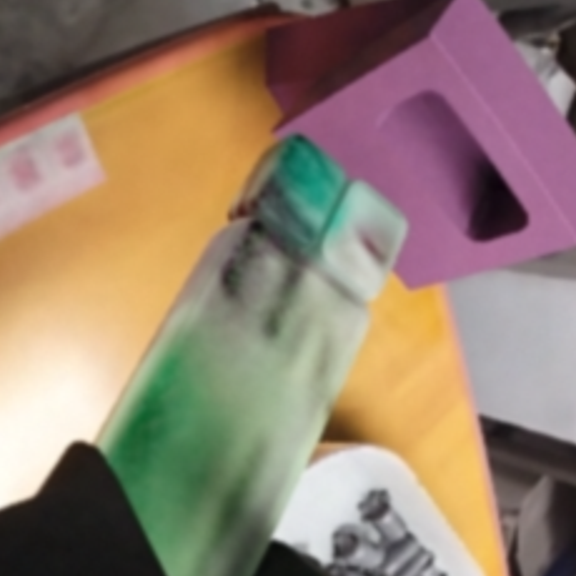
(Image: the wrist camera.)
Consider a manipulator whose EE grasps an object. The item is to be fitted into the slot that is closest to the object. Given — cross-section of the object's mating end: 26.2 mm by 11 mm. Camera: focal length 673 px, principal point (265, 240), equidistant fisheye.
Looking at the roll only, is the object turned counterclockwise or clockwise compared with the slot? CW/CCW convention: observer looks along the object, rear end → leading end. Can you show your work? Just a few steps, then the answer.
Across its leading end, its midline runs from (286, 134) to (396, 225)
Matched to the slot, that would run from (289, 132) to (393, 226)
So it's rolled about 3° counterclockwise
Final answer: Counterclockwise

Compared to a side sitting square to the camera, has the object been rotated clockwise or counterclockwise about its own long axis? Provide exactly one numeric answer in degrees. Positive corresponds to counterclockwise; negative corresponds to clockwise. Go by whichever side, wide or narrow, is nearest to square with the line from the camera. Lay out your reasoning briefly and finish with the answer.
Across its leading end, its midline runs from (286, 134) to (396, 225)
Square to the camera, that would run from (276, 148) to (410, 215)
So it's rolled about 23° clockwise
Final answer: -23

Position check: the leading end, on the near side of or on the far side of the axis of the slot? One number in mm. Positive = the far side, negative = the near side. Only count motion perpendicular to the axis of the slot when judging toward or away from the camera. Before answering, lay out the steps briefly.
Leading end at (343, 181), slot at (454, 172)
Gap along the axis ≈ 10.5 mm
Pushed straight in, it lands at (369, 144)
Its miss has a component of 22.2 px to the far side
Scale that way ≈ 4.23 px/mm
Offset = 22.2 / 4.23 = 5.2 mm
Final answer: 5.2

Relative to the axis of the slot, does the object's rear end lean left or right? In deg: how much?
7° right

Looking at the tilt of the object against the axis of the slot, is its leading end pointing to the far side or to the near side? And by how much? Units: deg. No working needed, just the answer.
8° to the near side

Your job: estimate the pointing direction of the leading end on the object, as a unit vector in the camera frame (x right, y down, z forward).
[0.43, -0.79, 0.45]

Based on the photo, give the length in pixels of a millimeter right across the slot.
5.9

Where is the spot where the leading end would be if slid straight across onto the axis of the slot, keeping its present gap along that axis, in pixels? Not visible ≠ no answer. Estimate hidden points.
(433, 212)
